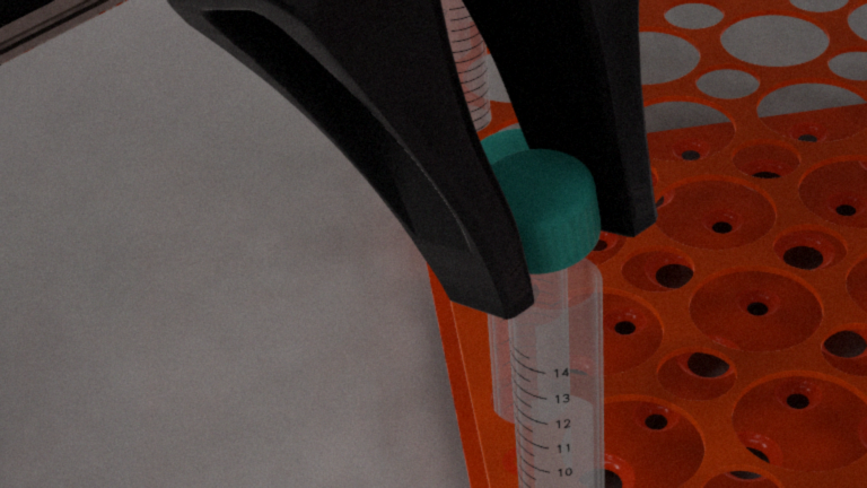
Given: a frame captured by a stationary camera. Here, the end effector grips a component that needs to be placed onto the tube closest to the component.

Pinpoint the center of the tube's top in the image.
(553, 281)
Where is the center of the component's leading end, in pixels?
(538, 231)
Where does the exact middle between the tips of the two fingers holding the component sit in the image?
(559, 264)
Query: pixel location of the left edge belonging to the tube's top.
(505, 283)
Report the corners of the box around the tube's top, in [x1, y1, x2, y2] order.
[506, 250, 601, 312]
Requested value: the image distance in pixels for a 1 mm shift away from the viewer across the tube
3.7
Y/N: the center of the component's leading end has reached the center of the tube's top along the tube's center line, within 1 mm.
no
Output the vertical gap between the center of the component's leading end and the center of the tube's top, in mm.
10 mm
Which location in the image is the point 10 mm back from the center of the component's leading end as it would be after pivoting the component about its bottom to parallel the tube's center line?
(536, 184)
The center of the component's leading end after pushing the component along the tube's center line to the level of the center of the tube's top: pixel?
(541, 276)
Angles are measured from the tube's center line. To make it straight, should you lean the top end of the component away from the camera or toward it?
away
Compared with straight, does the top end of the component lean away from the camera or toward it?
toward
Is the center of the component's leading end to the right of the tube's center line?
no
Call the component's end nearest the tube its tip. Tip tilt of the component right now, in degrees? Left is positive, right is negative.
-2.5°
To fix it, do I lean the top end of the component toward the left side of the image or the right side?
Right side
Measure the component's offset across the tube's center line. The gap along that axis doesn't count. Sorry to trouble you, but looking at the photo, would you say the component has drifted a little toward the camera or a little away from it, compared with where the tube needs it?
away
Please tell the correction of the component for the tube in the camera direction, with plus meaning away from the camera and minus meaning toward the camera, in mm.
-1 mm
